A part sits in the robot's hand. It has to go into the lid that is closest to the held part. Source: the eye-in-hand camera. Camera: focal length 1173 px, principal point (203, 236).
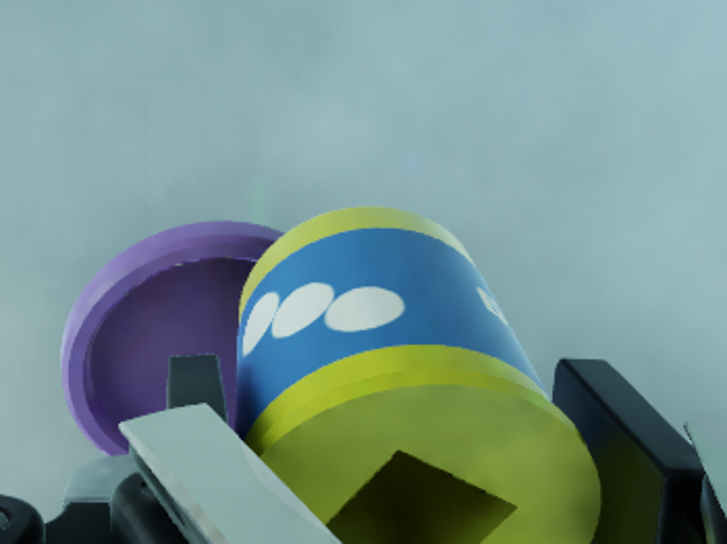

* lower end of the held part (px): (357, 302)
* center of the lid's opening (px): (213, 369)
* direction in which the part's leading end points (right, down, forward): [-0.03, -0.54, 0.84]
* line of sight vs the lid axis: 36.0 deg
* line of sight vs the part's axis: 36.8 deg
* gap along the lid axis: 7.7 mm
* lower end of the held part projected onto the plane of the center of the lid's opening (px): (346, 278)

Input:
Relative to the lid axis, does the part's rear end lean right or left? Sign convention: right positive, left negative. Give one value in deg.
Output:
-6.2

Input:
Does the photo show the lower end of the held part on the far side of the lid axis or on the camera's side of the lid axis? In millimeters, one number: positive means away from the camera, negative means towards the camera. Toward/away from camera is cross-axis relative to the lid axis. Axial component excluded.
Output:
-9.1

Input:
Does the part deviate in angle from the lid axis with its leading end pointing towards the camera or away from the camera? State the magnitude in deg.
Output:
towards, 1.9 deg

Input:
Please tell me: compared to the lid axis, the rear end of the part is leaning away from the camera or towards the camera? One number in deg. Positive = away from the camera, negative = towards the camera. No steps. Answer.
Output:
1.9
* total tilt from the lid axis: 6.5 deg
